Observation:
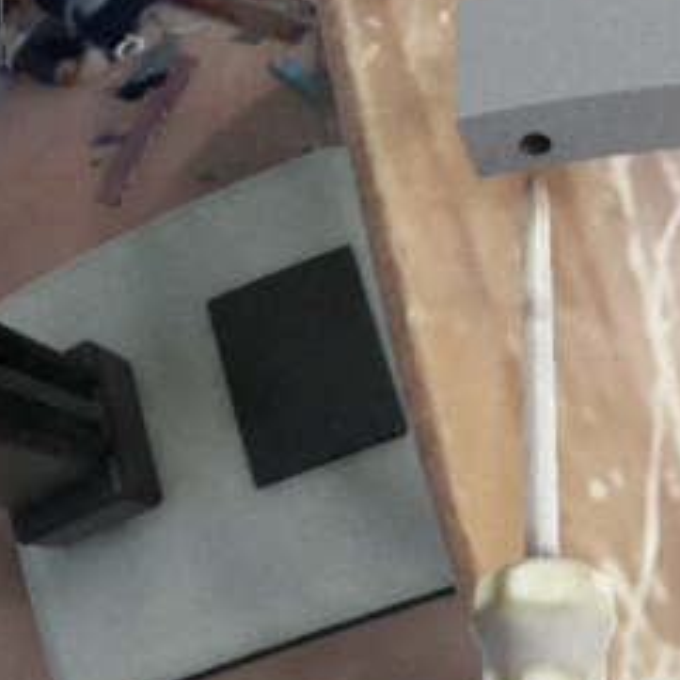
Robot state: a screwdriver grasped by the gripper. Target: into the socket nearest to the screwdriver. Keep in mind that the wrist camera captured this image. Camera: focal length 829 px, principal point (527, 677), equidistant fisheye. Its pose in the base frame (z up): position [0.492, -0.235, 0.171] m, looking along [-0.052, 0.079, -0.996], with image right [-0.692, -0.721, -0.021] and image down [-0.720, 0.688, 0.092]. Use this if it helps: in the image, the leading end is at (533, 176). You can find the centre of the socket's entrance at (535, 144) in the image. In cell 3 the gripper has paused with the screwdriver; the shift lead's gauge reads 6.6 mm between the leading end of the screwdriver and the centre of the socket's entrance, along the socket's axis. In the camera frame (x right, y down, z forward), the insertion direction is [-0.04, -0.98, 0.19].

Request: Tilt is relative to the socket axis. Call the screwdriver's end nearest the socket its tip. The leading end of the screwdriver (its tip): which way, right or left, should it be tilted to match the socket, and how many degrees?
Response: Left, 2°
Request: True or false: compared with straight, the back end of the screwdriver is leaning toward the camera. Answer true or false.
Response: false
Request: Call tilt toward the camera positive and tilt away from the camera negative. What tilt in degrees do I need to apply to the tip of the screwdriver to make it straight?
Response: -4°
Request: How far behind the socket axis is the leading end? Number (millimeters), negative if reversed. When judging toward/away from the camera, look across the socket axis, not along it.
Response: 2
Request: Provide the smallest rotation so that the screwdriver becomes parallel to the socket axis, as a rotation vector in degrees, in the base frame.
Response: [3, 3, 2]
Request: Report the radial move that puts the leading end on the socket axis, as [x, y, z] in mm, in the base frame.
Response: [-0.1, -0.8, 1.6]
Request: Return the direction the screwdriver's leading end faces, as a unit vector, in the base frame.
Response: [0.71, -0.67, -0.21]
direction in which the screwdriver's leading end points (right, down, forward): [-0.01, -0.99, 0.12]
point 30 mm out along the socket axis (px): (543, 272)
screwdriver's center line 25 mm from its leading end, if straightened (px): (539, 287)
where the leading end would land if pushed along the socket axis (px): (531, 151)
